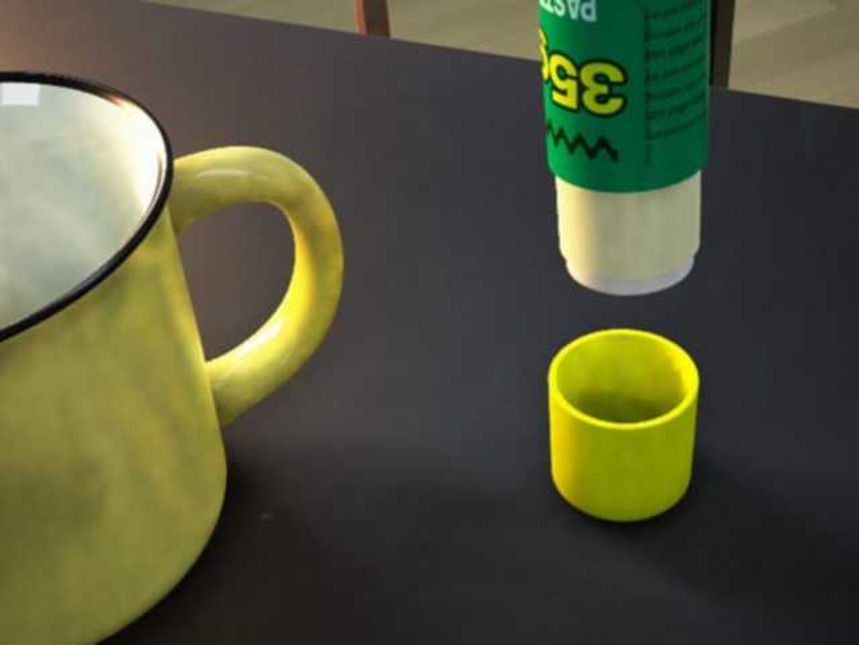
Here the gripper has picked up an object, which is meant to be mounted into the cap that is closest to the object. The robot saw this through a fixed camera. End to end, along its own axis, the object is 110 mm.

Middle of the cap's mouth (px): x=622, y=376
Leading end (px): x=629, y=263
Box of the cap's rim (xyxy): [555, 333, 690, 423]
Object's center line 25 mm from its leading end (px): x=627, y=149
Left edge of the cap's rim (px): x=555, y=374
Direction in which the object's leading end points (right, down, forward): [0.11, 0.83, 0.54]
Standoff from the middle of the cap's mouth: 24.2 mm
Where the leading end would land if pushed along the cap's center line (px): x=627, y=355
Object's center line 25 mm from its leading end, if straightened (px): x=632, y=155

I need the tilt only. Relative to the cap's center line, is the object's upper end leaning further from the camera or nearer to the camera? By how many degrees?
6° further

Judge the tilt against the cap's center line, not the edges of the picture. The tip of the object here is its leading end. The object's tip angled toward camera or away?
toward

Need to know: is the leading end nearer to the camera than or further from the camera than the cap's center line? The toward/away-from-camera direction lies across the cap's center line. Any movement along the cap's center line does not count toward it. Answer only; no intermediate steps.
Further

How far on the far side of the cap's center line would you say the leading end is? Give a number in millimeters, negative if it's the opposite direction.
6.7

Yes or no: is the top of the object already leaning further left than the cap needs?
yes

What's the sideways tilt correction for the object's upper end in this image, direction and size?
Right, 2°
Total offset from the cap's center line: 6.7 mm
